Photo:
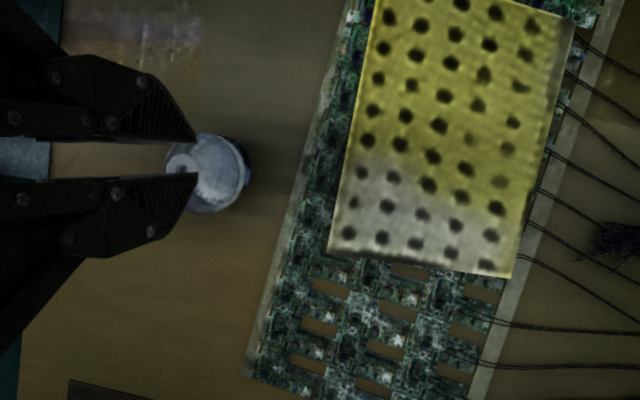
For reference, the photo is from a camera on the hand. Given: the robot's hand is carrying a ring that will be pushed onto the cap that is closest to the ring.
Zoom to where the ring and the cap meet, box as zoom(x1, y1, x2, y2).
zoom(110, 90, 270, 250)
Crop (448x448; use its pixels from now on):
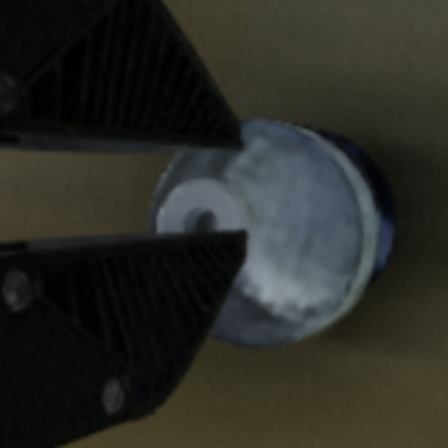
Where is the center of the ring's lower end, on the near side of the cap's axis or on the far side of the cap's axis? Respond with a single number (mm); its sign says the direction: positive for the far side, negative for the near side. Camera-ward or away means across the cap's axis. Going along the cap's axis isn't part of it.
-7.5
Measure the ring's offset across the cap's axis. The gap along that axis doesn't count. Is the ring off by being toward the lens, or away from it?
Toward the lens, 7.5 mm.
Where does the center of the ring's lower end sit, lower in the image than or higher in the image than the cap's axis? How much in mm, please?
Higher, 1.1 mm
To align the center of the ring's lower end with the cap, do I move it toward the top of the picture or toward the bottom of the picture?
Down
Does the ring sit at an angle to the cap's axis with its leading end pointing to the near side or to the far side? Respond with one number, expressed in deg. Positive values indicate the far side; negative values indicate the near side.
6.3
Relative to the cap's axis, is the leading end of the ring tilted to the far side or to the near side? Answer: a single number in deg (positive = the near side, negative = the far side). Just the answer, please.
-6.3
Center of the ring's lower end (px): (211, 227)
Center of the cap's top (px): (252, 234)
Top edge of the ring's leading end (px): (212, 181)
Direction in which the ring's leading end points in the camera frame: [0.05, 0.03, 1.00]
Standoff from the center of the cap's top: 31.5 mm
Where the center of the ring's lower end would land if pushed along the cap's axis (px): (287, 229)
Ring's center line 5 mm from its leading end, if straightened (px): (197, 227)
